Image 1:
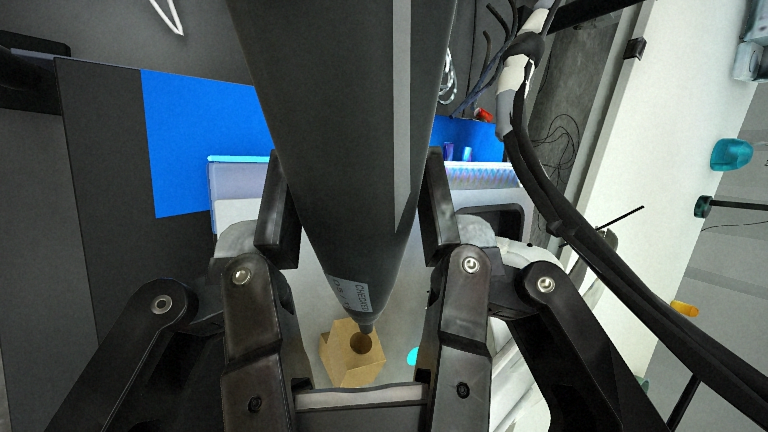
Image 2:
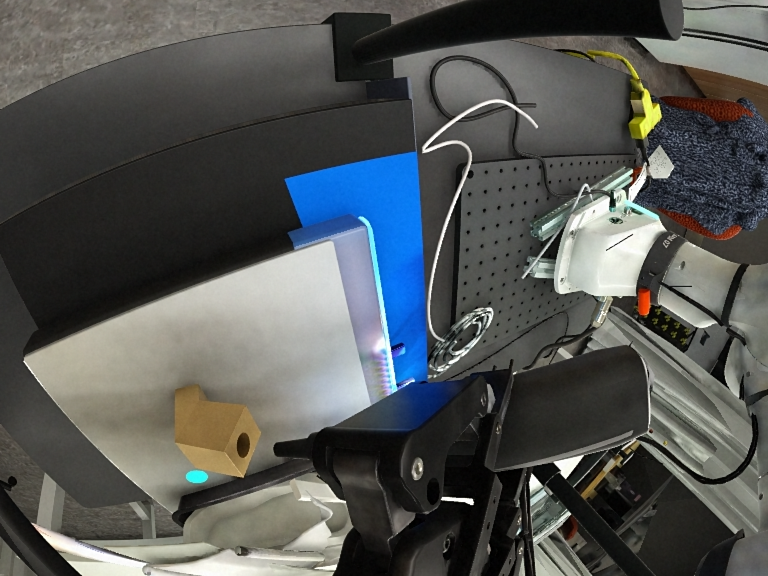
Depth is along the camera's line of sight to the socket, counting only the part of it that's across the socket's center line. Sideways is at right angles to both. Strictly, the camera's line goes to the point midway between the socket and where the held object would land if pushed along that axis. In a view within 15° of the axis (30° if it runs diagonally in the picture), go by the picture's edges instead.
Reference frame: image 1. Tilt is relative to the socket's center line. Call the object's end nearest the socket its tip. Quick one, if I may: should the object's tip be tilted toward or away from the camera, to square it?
Toward
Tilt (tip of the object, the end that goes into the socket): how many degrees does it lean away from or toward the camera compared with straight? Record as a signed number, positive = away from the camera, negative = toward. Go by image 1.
13°
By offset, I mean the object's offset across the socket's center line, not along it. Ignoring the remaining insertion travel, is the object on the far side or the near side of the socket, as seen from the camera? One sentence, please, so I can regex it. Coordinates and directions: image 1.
It is on the near side.
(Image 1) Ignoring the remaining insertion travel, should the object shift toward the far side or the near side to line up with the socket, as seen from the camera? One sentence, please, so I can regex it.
It should shift toward the far side.
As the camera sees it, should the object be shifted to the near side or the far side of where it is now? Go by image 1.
the far side
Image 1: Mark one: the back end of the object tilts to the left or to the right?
left
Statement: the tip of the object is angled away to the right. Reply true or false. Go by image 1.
true
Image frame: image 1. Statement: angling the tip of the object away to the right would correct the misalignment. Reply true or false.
false
